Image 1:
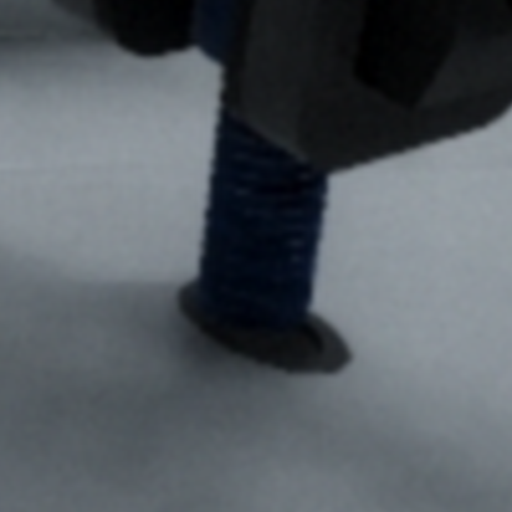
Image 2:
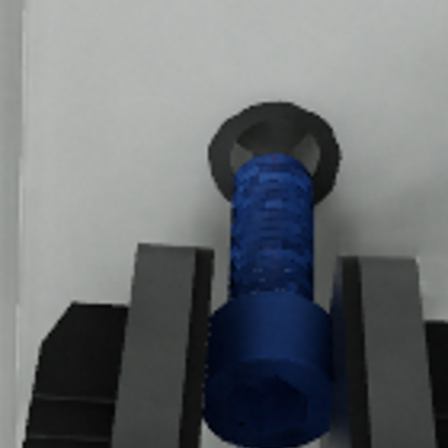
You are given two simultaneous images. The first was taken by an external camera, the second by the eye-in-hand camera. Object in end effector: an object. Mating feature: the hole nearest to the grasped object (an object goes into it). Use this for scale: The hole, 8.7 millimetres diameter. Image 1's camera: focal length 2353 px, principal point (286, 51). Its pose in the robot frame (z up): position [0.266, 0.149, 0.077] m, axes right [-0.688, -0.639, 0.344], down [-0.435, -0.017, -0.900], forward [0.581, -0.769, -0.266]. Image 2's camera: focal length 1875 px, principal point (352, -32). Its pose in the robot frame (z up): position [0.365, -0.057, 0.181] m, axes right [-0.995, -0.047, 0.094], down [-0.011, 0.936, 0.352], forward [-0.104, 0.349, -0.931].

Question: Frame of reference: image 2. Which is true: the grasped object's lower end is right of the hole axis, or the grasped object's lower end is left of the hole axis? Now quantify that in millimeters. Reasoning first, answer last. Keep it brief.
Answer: Leading end at (273, 184), hole at (275, 160)
Gap along the axis ≈ 1.5 mm
Pushed straight in, it lands at (272, 177)
Its miss has a component of 4.8 px left
Scale that way ≈ 10.21 px/mm
Offset = 4.8 / 10.21 = 0.5 mm
Answer: 0.5 mm left
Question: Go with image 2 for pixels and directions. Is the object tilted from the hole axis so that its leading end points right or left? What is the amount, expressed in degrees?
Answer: 5° right
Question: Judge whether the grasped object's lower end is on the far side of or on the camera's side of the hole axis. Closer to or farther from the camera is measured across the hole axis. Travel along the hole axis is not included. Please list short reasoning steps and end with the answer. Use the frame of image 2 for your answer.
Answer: Image 2: leading end at (273, 184), hole at (275, 160)
Image 1: leading end at (252, 306), hole at (264, 324)
Let g be the gap along the axis, d the offset away from image 2's camera, and s the offset to the right in image 2
s ≈ -0.5 mm
In image 2 it looks 2.3 mm out along the axis: 0.45 g + 0.89 d = 2.3
In image 1 it looks 0.9 mm out along the axis: 0.93 g - 0.33 d - 0.17 s = 0.9
Solving: g = 1.5 mm, d = 1.8 mm
Answer: far side
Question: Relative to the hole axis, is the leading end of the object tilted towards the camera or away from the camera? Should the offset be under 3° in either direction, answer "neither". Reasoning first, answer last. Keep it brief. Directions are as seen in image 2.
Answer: Leading end at (273, 184)
20 mm back along its center line: (270, 338)
If it were straight, that would be at (285, 288)
The difference has a component of 51.9 px away from the camera
At about 9.84 px/mm, that's 51.9 / 9.84 = 5.3 mm
Its rear end leans asin(5.3 / 20) = 15° that way, so its leading end points towards the camera
Answer: towards
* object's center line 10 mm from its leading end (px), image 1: (269, 178)
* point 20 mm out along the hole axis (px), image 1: (367, 63)
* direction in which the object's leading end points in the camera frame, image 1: [-0.12, 0.89, 0.43]
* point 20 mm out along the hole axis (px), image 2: (287, 261)
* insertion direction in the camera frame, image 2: [-0.09, -0.35, 0.93]
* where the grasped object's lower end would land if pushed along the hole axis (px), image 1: (245, 324)
